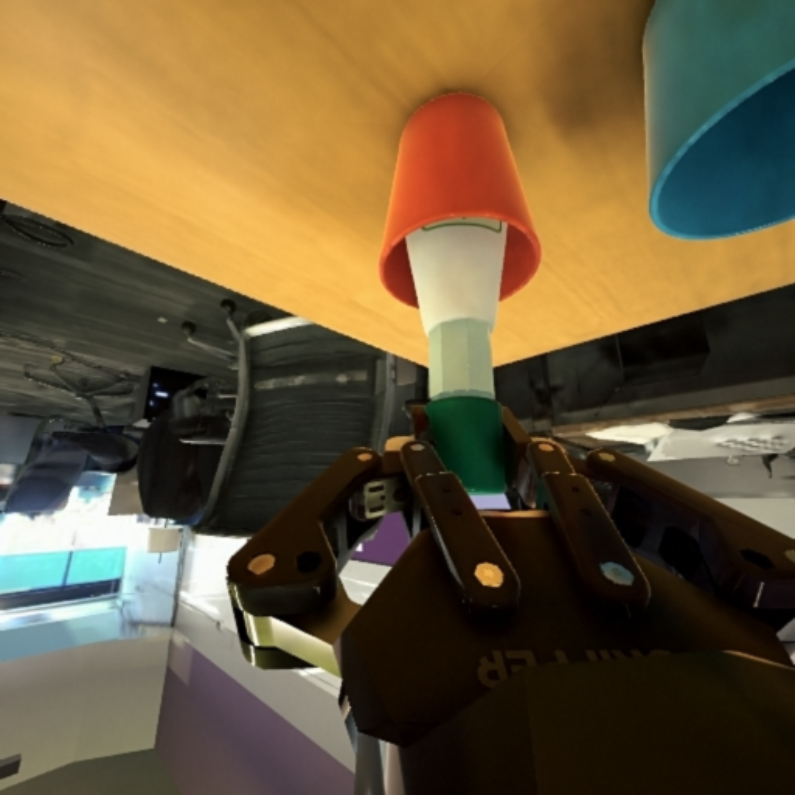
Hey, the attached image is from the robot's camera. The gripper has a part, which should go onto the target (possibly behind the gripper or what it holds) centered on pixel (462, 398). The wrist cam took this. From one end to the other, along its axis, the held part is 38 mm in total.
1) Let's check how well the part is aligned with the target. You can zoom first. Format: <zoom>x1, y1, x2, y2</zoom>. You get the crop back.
<zoom>380, 370, 540, 530</zoom>
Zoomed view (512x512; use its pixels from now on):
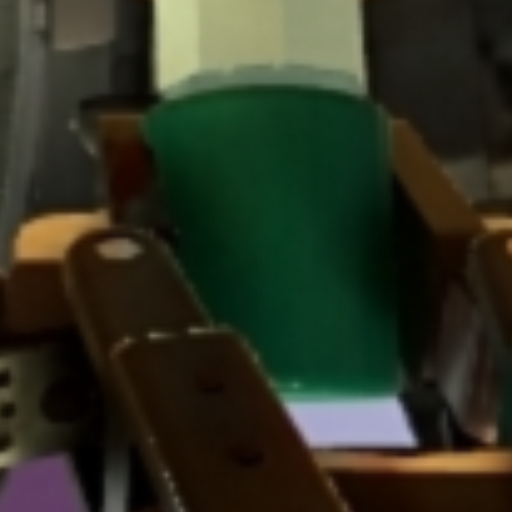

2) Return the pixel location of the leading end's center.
(263, 116)

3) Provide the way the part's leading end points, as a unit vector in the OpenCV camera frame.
[0.03, -0.96, 0.29]

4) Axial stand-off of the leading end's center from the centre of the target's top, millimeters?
2.8 mm

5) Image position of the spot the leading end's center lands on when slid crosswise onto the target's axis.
(262, 113)

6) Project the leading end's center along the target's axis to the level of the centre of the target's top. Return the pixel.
(262, 97)

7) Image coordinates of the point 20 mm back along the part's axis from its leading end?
(266, 258)

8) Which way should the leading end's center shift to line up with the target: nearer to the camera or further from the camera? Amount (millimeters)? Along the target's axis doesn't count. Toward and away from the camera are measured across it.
Hard to tell from this view: somewhere between 6.0 mm nearer and 5.0 mm further. I'd look again from closer, or from another side.

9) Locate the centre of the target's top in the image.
(261, 94)

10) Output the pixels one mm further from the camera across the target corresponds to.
1.9
